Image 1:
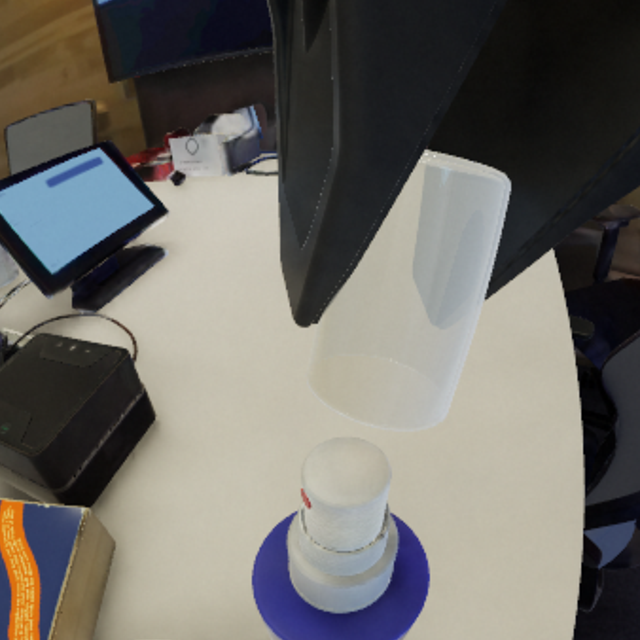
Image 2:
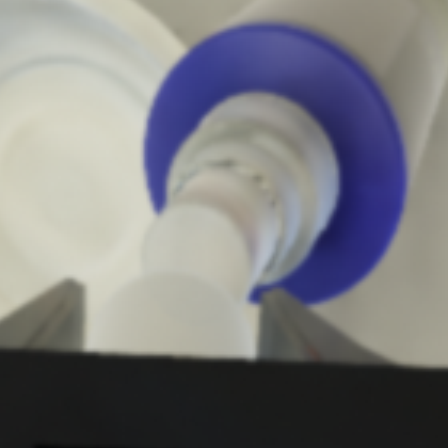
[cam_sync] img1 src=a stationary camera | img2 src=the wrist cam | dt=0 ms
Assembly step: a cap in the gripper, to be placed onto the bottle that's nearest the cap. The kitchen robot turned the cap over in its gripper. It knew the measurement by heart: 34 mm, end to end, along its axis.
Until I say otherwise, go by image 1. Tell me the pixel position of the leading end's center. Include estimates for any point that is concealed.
(378, 387)
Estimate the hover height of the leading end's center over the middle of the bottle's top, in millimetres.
22.6
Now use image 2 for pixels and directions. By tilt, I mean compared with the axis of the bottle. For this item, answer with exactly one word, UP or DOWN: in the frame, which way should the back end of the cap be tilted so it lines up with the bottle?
DOWN
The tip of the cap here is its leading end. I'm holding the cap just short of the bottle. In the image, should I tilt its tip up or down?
Up
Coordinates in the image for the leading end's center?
(170, 363)
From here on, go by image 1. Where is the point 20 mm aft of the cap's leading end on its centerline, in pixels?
(410, 258)
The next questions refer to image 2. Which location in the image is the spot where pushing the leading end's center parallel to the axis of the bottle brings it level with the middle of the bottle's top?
(215, 293)
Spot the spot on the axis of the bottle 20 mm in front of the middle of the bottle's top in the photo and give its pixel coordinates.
(153, 323)
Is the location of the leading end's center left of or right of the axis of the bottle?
right
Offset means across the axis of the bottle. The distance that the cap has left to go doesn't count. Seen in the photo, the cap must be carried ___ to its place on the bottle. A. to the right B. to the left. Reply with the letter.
B
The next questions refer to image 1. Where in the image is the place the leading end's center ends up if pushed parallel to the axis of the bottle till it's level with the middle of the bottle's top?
(369, 476)
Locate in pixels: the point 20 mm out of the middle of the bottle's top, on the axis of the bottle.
(348, 392)
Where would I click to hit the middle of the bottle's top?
(346, 469)
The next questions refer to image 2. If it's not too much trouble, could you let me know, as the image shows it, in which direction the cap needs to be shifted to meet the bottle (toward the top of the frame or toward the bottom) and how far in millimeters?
Toward the top of the frame, 3.5 mm
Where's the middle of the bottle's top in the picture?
(194, 266)
